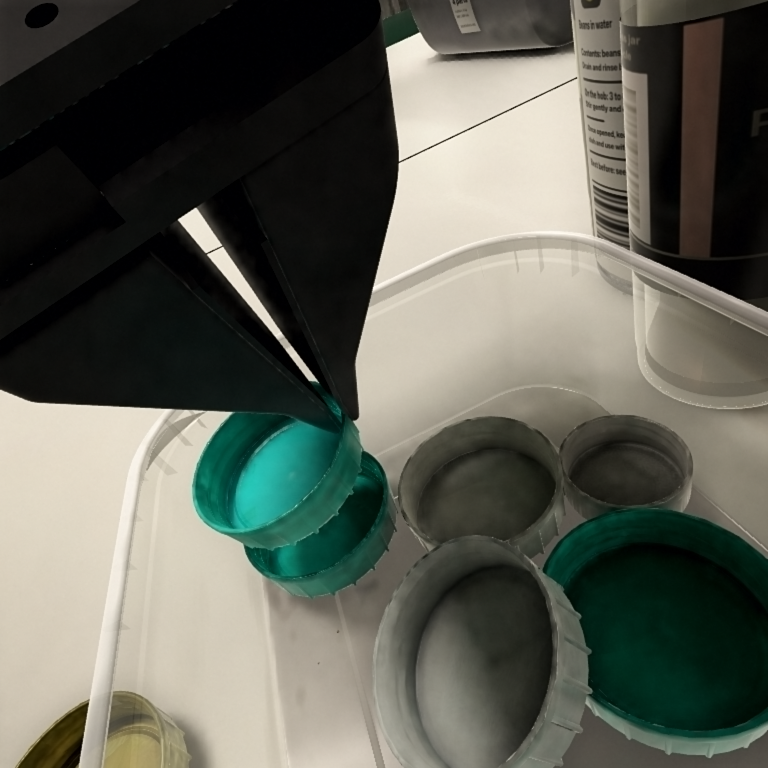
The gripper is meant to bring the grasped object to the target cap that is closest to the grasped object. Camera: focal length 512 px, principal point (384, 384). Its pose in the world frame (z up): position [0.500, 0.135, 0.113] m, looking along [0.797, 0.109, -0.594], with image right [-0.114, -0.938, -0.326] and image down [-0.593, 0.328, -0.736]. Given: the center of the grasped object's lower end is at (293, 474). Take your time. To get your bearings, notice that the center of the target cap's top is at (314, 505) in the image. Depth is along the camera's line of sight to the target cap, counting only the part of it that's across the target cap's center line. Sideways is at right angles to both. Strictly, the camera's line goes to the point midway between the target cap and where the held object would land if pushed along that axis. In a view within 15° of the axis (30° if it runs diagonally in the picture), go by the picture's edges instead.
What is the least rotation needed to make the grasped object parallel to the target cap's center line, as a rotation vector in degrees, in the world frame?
[5, 8, 0]
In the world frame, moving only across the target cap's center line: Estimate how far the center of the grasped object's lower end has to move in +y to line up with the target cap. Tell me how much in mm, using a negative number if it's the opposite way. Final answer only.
-0.1
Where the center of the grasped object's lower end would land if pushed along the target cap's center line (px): (313, 504)
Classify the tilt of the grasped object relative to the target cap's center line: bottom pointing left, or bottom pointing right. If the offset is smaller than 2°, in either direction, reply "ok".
Right
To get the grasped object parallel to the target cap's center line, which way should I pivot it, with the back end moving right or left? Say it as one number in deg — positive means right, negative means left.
+8.2
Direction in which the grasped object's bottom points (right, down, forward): [0.40, 0.62, 0.68]
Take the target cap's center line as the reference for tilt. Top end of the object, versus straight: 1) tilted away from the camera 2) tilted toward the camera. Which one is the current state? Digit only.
2
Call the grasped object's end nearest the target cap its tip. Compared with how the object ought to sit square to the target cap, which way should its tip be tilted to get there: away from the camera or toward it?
Toward it
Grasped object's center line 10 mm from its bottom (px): (271, 453)
